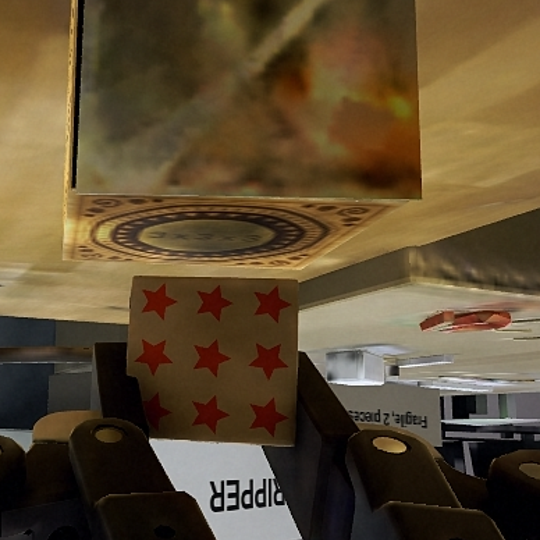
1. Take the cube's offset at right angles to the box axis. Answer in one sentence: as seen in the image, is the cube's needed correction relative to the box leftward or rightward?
Its needed correction is leftward.
